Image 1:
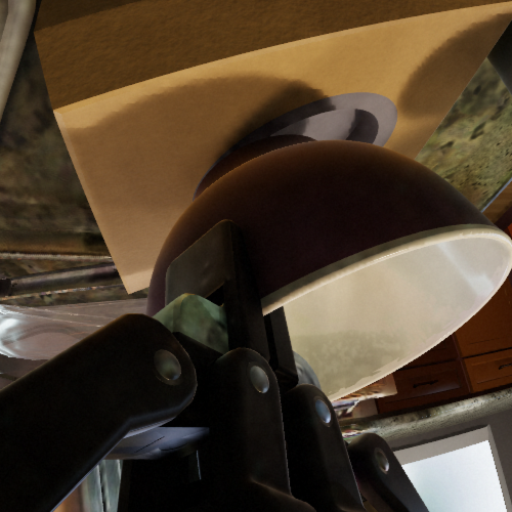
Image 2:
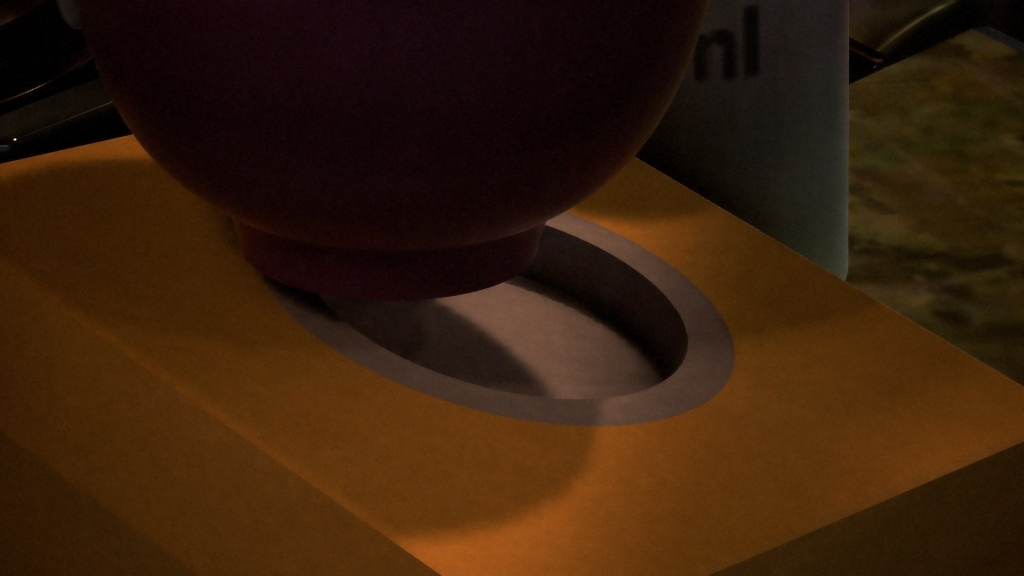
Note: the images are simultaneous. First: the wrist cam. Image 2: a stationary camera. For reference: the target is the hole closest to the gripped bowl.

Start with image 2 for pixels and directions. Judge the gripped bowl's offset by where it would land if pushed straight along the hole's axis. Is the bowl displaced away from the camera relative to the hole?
No

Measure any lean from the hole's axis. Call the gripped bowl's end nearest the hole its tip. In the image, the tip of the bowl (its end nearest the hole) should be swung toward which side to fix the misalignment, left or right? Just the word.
left

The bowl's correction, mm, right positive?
21 mm

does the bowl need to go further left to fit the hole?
no

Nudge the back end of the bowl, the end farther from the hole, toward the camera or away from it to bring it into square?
Toward the camera
